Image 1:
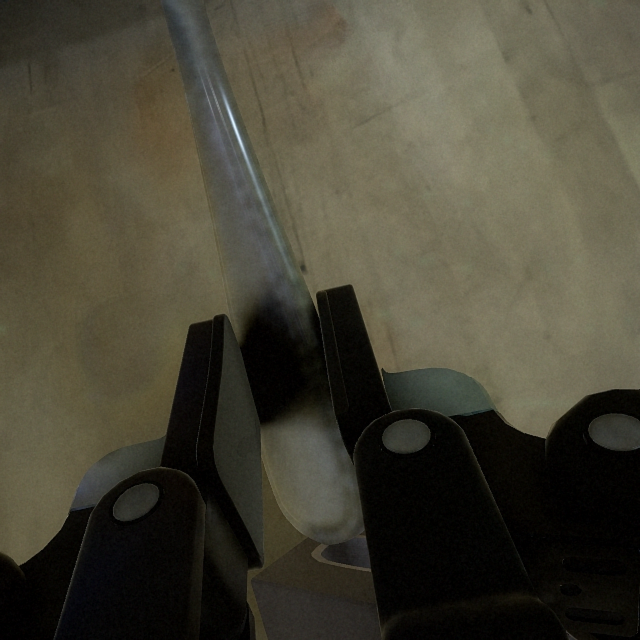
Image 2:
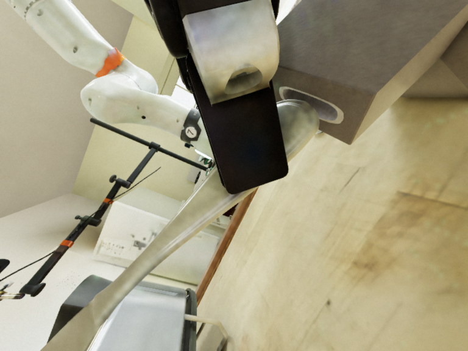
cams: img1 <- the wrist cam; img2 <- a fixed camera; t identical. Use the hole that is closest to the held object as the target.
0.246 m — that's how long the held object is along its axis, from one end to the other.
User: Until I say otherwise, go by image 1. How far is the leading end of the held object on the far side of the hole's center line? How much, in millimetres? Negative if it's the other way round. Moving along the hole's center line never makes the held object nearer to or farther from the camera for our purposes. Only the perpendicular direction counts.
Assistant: -2
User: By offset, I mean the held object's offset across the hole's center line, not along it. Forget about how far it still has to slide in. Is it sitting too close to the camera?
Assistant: Yes
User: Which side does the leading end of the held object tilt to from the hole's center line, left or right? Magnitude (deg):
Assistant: 0°
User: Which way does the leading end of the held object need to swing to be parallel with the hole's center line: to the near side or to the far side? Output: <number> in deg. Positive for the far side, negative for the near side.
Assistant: 1
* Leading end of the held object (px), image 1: (334, 540)
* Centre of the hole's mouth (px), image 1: (381, 553)
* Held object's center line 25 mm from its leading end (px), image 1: (295, 404)
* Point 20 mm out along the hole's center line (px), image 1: (350, 448)
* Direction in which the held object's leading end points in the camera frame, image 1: [0.28, 0.96, 0.03]
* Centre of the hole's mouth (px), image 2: (307, 104)
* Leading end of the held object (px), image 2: (304, 104)
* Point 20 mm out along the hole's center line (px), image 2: (274, 136)
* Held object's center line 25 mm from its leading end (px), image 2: (259, 150)
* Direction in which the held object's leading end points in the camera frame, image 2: [0.70, -0.71, -0.03]
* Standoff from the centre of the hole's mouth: 6 mm
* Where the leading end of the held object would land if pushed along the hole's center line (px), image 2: (315, 94)
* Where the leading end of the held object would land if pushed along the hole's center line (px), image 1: (343, 570)
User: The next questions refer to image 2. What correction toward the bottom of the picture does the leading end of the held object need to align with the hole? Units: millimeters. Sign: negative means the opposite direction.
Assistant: 0
